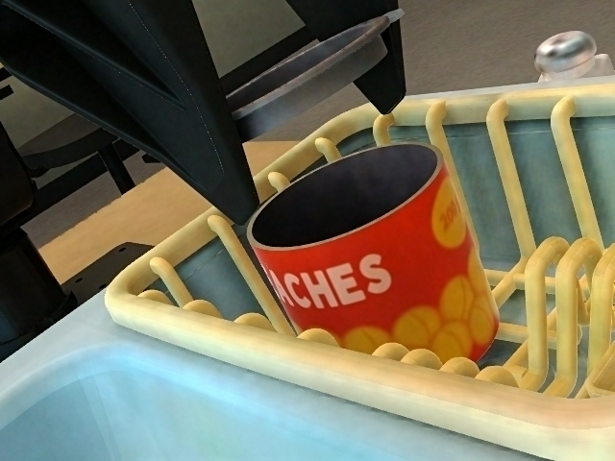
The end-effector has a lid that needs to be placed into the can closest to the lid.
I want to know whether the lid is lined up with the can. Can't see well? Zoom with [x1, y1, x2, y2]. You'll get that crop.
[170, 10, 550, 390]
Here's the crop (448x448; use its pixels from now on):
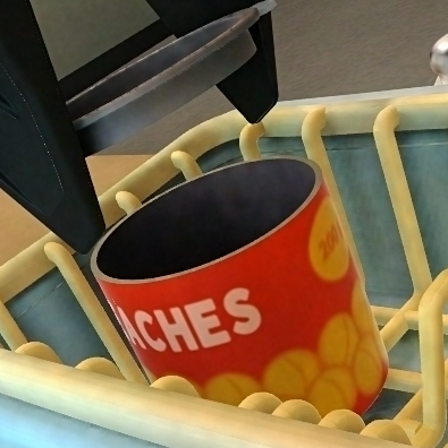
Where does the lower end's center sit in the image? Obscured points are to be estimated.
x=149, y=107
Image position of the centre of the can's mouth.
x=204, y=216
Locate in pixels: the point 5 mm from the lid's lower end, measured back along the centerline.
x=138, y=88
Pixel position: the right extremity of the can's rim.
x=313, y=168
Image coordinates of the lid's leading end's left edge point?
x=44, y=166
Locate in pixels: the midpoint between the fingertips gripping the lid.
x=191, y=170
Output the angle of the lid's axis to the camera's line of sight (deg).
83°
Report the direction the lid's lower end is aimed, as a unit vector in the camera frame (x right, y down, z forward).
[0.48, 0.83, 0.27]
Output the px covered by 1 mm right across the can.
4.0
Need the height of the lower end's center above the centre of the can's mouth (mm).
30.5 mm
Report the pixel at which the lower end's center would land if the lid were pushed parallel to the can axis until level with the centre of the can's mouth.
x=197, y=215
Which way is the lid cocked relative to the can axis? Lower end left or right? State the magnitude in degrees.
right, 5°
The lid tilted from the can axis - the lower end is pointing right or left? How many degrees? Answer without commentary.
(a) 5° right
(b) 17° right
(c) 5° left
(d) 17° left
a
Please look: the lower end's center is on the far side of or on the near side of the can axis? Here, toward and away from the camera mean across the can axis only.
far side
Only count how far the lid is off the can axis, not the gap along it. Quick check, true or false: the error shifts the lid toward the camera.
False
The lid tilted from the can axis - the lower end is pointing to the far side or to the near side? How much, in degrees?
near side, 7°
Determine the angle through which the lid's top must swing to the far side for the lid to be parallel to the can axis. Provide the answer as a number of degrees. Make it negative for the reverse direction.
-7
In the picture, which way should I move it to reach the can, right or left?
right
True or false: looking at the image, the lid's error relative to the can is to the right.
False
